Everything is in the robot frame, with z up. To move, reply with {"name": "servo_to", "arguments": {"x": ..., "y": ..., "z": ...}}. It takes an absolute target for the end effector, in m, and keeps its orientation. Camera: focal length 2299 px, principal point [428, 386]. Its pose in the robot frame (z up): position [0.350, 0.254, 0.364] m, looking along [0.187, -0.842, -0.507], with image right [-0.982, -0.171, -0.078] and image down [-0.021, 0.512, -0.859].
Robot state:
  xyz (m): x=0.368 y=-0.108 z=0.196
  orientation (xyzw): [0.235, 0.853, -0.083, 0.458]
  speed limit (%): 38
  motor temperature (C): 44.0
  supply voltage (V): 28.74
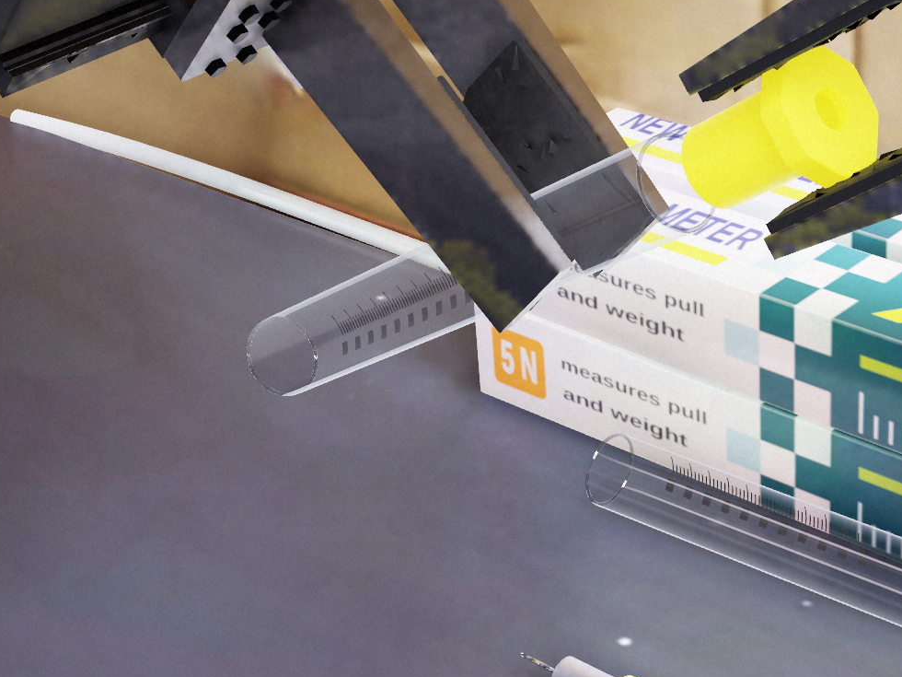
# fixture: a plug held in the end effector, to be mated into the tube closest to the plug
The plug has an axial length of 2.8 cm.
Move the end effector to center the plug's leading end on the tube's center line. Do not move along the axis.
{"name": "servo_to", "arguments": {"x": 0.368, "y": -0.108, "z": 0.196}}
